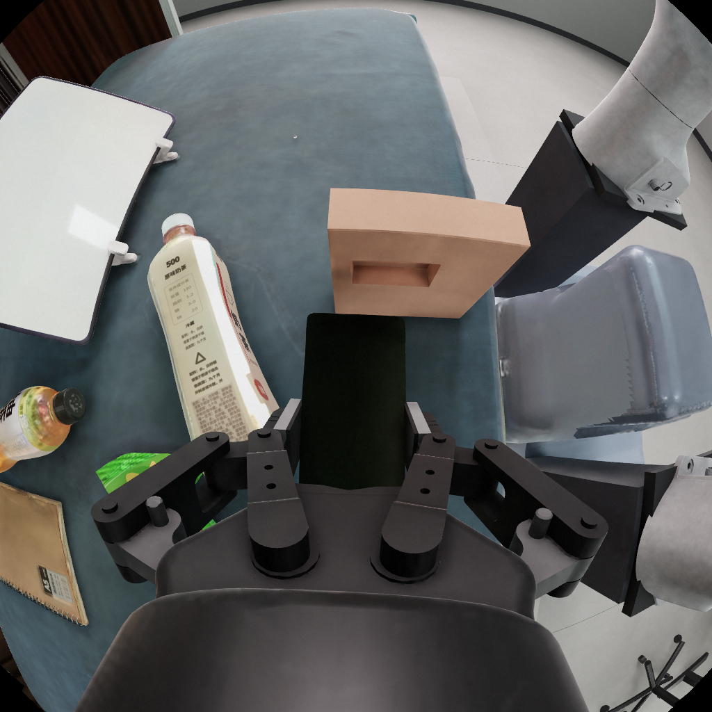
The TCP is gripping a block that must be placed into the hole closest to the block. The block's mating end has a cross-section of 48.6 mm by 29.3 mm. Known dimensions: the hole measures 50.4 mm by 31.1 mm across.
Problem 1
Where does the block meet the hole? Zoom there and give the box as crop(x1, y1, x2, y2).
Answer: crop(180, 220, 500, 540)
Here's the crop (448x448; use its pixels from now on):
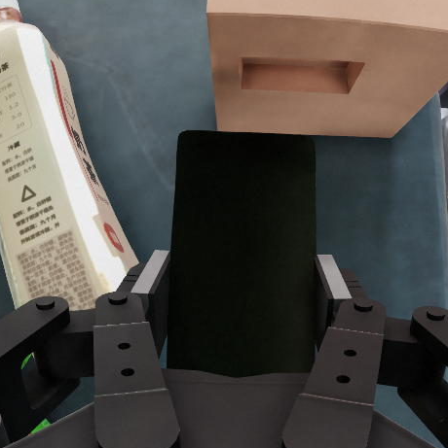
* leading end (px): (244, 144)
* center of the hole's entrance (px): (297, 76)
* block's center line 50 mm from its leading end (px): (240, 278)
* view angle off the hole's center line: 64 degrees
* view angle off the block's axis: 70 degrees
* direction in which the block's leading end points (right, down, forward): [0.03, -0.97, 0.25]
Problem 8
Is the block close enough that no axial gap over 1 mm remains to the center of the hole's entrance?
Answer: no
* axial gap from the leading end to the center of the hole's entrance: 32.8 mm
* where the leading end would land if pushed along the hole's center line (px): (246, 67)
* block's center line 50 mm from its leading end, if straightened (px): (242, 279)
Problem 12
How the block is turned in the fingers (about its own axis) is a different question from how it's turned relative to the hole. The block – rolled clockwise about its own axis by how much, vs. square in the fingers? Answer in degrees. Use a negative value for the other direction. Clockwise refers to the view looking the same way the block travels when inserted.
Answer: 5
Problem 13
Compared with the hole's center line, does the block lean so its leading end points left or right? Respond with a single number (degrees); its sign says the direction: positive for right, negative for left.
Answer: 0
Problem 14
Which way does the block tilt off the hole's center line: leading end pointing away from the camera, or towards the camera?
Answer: away
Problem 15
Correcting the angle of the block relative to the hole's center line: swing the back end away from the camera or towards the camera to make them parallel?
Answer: away
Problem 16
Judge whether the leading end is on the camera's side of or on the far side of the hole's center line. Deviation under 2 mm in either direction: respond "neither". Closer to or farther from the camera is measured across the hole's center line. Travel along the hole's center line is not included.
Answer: camera's side
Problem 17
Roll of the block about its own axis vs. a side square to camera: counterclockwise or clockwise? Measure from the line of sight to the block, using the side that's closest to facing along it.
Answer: clockwise
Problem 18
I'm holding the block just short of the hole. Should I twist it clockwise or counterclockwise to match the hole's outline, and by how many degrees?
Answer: Counterclockwise, 3 degrees.
